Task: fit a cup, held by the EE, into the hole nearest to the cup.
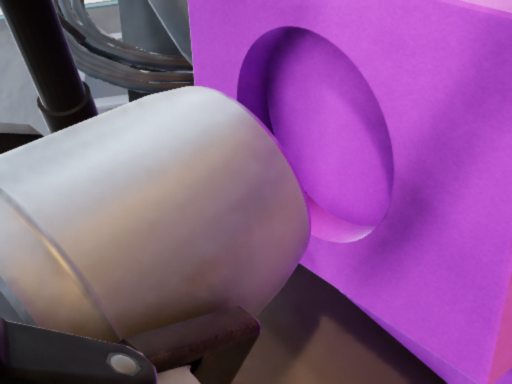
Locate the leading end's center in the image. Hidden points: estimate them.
(234, 178)
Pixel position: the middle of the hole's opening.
(306, 138)
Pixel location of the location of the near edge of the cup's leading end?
(290, 154)
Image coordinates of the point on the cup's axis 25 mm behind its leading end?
(165, 227)
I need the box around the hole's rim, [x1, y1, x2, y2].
[236, 26, 393, 242]
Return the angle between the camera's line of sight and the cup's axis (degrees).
59
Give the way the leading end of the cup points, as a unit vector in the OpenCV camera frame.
[0.69, -0.50, 0.52]
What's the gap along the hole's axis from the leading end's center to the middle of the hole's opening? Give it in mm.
26.7 mm
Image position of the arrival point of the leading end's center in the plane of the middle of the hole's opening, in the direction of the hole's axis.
(305, 147)
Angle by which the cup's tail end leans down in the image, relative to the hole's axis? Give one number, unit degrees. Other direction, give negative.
10
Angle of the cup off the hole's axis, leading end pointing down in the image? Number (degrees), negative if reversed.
-10
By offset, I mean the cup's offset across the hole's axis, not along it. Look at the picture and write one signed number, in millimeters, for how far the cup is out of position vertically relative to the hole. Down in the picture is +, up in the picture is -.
+2.2 mm
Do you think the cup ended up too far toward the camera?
No
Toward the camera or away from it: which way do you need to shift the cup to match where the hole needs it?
Toward
